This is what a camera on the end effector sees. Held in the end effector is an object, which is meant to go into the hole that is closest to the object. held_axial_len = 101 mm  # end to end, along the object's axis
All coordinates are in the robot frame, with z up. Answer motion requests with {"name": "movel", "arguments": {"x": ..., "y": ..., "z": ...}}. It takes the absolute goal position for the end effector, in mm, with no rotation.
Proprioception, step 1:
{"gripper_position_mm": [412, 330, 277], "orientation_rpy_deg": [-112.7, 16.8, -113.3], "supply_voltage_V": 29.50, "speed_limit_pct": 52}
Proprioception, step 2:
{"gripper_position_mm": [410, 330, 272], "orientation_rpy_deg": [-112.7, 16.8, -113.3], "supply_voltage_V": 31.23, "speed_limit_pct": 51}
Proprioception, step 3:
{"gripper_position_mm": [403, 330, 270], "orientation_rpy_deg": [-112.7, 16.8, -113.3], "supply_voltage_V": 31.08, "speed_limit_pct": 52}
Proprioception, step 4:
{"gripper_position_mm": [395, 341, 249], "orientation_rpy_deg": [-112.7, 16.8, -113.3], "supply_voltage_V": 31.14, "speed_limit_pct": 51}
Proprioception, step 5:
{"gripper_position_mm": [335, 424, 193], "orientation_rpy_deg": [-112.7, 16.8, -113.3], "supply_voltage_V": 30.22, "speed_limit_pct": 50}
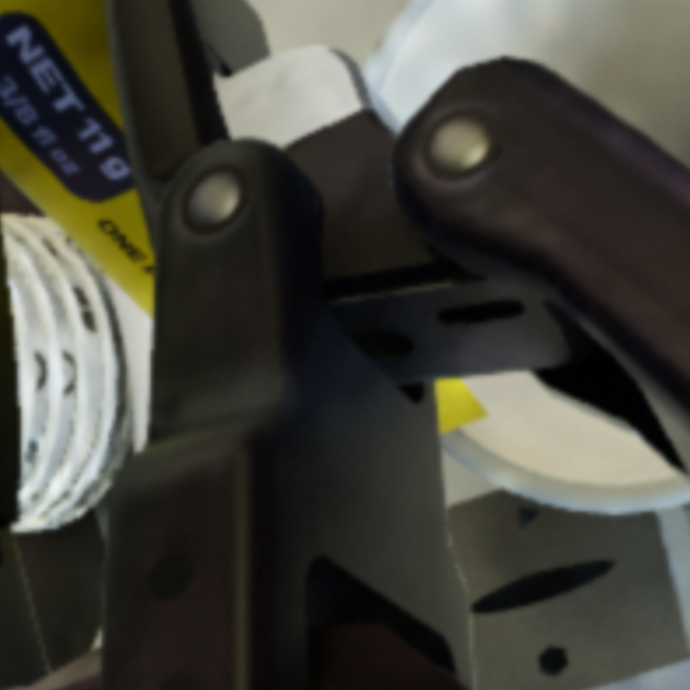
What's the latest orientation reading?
[-112.7, 16.8, -113.3]
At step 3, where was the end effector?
[403, 330, 270]
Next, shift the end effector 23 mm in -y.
{"name": "movel", "arguments": {"x": 335, "y": 401, "z": 193}}
